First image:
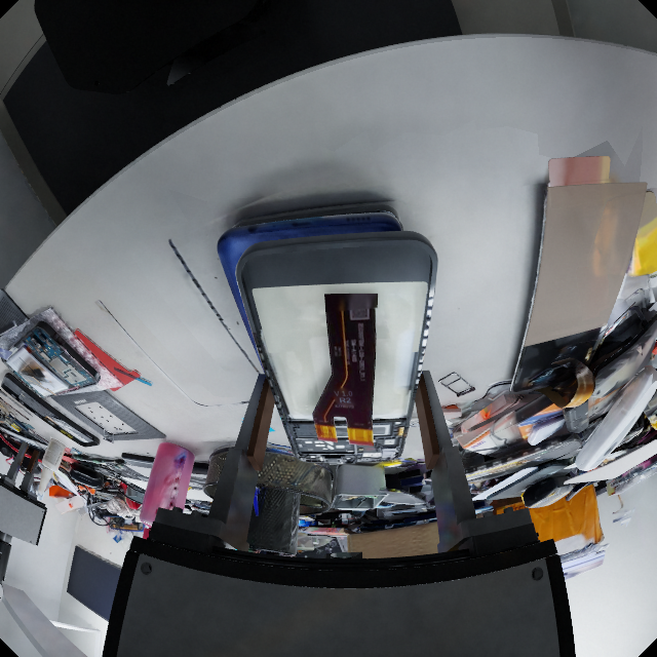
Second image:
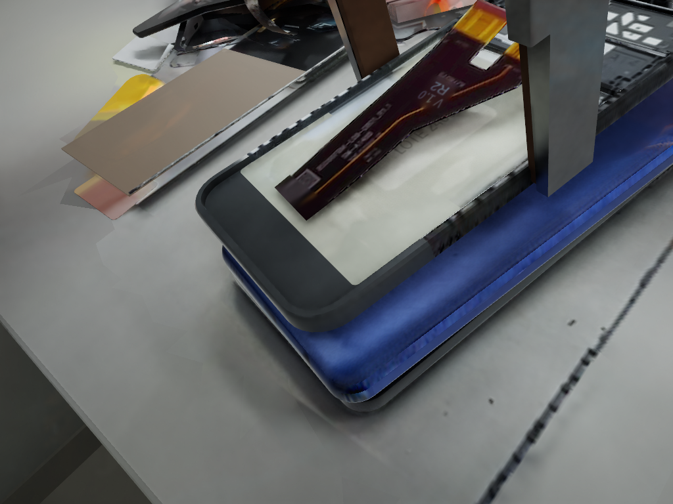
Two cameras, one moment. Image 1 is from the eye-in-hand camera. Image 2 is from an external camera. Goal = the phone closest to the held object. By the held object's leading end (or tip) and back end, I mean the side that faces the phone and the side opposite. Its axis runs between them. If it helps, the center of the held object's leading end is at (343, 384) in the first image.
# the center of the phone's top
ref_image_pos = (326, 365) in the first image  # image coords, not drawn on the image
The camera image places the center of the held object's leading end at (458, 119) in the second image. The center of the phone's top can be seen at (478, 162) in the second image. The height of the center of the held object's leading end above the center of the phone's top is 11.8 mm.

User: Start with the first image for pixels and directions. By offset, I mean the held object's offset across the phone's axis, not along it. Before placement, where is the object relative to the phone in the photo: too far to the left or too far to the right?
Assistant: It's too far to the right.
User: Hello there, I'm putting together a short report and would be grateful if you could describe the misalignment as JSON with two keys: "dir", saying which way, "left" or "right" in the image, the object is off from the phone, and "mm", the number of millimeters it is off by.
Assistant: {"dir": "right", "mm": 9.2}
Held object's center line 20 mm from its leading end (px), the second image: (450, 62)
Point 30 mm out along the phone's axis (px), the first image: (325, 414)
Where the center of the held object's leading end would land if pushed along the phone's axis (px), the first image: (343, 366)
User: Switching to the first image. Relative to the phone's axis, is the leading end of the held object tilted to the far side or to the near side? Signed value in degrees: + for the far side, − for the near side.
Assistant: 4
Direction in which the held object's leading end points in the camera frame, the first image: [0.05, -0.65, 0.76]
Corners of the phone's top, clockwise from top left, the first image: (211, 240), (402, 221), (388, 429), (290, 432)
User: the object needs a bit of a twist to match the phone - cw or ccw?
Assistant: ccw
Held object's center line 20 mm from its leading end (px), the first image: (343, 416)
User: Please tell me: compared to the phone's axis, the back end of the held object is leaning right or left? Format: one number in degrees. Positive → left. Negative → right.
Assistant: 1
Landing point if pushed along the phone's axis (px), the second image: (460, 149)
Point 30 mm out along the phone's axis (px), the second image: (474, 76)
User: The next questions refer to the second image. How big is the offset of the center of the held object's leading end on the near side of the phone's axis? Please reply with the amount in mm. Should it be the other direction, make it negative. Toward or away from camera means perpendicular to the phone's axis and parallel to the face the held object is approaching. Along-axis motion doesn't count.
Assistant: -7.5
